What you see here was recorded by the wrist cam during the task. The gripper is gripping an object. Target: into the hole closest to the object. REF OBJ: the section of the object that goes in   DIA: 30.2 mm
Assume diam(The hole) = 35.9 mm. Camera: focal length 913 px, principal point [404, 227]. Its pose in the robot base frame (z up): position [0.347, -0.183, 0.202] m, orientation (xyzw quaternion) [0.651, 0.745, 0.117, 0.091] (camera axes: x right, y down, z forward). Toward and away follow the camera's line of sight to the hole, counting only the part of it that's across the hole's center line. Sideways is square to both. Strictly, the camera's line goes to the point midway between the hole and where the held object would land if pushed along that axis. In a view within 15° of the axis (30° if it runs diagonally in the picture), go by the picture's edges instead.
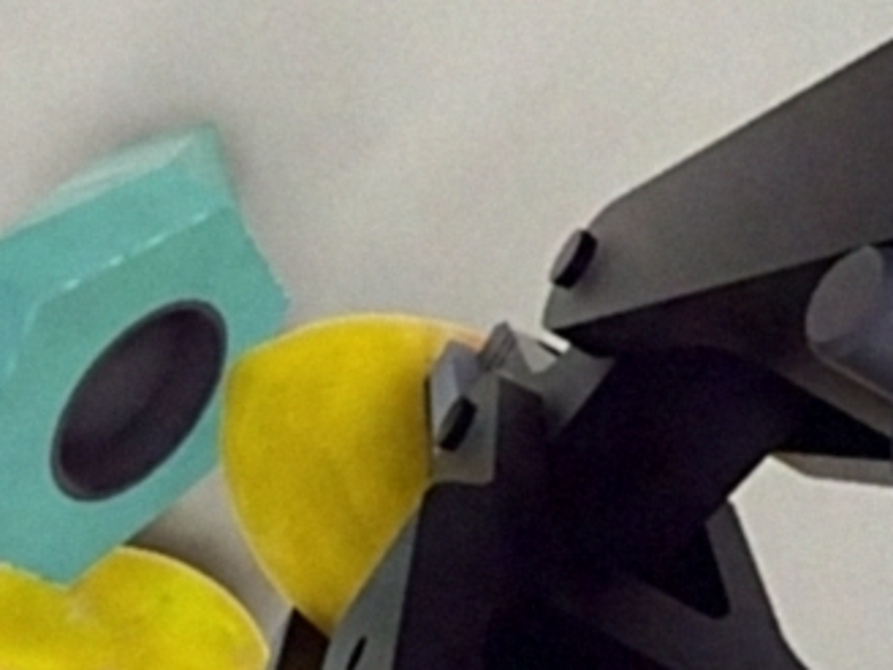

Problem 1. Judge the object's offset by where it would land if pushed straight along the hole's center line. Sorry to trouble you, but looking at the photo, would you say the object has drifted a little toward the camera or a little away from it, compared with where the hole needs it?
toward
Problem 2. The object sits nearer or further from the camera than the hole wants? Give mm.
Nearer, 8 mm.
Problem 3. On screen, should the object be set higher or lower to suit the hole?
lower
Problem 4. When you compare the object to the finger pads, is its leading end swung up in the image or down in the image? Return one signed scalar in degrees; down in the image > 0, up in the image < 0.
2
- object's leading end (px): [234, 366]
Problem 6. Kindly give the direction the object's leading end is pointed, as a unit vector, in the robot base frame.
[-0.23, -0.86, -0.46]
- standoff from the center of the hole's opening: 15 mm
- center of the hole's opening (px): [147, 400]
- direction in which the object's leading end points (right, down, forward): [-0.82, -0.46, 0.33]
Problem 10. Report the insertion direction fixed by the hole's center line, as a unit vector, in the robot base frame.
[-0.17, -0.83, -0.53]
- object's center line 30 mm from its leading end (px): [385, 467]
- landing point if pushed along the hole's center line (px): [170, 324]
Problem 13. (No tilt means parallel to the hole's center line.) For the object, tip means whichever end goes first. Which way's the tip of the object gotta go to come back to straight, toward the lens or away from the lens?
Away
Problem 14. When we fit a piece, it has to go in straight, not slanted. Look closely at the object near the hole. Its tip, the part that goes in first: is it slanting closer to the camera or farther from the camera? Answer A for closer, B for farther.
A
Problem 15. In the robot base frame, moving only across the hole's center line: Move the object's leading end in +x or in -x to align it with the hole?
+x
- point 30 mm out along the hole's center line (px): [277, 494]
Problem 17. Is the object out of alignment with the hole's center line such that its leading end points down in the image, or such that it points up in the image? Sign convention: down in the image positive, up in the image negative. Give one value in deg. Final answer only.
0
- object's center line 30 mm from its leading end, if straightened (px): [382, 462]
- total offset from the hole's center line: 15 mm
